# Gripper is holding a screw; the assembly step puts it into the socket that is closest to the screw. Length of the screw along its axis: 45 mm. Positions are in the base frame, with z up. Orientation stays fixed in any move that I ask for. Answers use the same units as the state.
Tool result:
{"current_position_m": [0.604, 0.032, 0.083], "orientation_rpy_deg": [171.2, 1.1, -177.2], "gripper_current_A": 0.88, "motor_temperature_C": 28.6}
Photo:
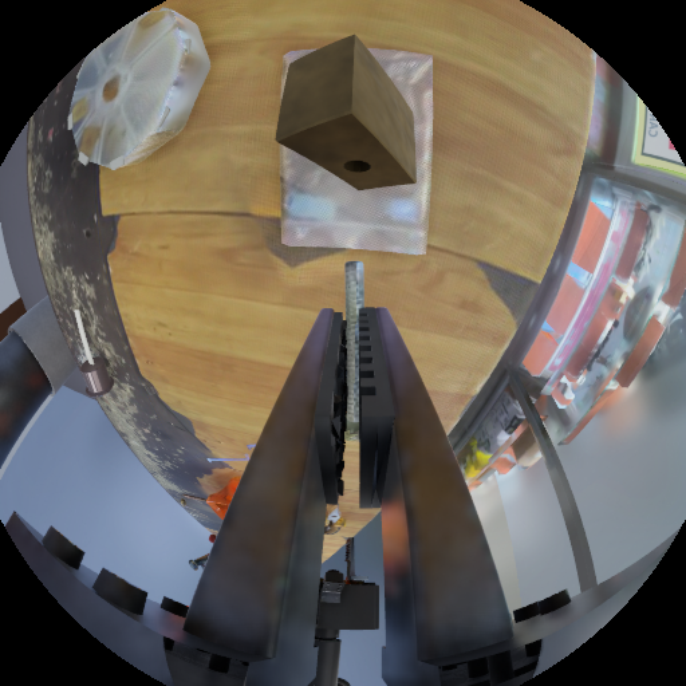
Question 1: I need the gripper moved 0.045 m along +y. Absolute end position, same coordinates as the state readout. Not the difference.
[0.604, 0.077, 0.083]
